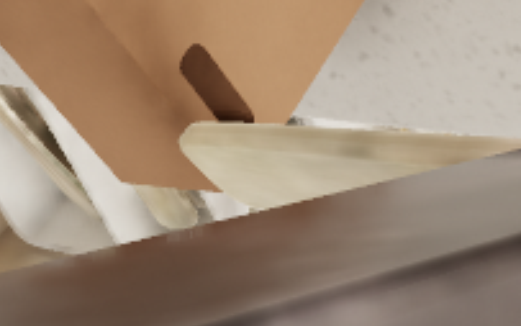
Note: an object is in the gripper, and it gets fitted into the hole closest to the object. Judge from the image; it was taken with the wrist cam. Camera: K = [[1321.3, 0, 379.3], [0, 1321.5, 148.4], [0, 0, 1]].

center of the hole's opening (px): [218, 93]
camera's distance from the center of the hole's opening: 28.0 cm
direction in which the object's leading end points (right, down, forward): [-0.58, -0.04, 0.81]
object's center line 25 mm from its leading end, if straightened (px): [300, 170]

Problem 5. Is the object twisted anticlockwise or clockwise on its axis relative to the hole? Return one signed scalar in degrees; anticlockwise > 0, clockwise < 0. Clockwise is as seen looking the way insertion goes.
+1

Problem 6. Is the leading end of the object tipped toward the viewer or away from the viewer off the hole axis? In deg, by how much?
16 degrees away

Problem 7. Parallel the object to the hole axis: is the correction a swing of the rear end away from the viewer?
yes

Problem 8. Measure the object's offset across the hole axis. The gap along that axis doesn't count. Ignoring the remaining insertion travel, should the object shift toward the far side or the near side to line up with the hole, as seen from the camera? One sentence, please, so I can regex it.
It should shift toward the far side.
